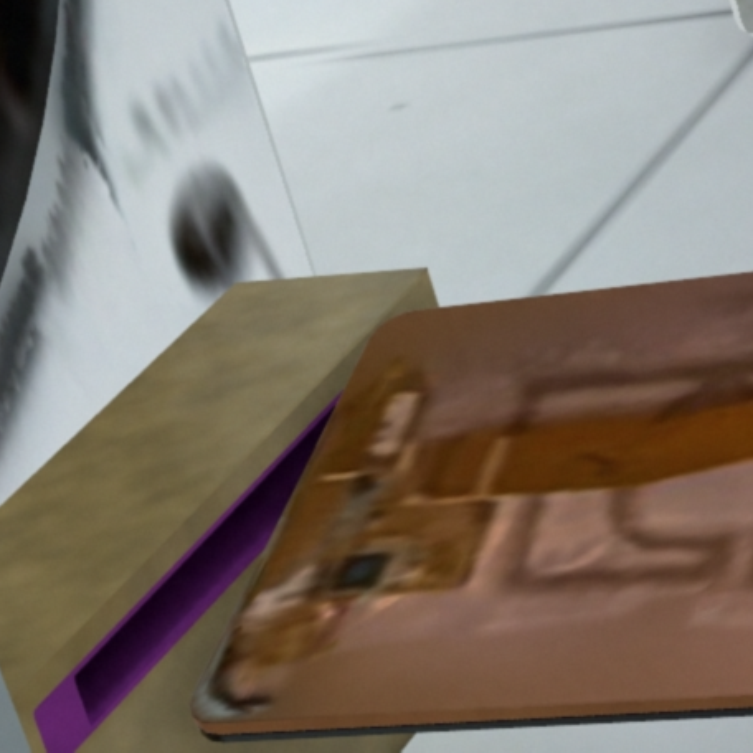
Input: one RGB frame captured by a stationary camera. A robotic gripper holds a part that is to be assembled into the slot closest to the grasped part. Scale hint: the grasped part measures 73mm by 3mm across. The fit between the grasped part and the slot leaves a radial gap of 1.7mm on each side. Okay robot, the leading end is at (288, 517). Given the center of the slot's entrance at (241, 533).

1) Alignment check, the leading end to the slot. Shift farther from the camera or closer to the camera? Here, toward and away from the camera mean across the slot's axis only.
Farther

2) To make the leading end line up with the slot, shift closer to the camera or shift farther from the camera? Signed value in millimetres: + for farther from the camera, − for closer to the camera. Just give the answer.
2.0

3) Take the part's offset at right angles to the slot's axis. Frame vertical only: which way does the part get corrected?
Toward the bottom

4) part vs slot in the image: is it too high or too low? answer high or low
high

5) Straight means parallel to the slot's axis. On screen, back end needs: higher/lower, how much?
Lower, 2°

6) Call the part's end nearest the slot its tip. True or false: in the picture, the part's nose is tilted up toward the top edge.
False

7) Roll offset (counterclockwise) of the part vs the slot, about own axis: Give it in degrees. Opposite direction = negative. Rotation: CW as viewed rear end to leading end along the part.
12

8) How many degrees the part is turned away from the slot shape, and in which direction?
12° counterclockwise
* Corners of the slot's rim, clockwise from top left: (376, 362), (390, 407), (90, 726), (73, 677)
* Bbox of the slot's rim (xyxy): [73, 362, 390, 726]
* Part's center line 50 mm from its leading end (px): (680, 484)
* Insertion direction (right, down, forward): [-0.82, 0.05, 0.57]
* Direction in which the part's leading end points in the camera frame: [-0.85, 0.09, 0.52]
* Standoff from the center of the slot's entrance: 7.9 mm
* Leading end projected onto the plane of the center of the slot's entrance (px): (232, 519)
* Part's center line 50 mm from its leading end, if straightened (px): (671, 502)
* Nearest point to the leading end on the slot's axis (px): (298, 531)
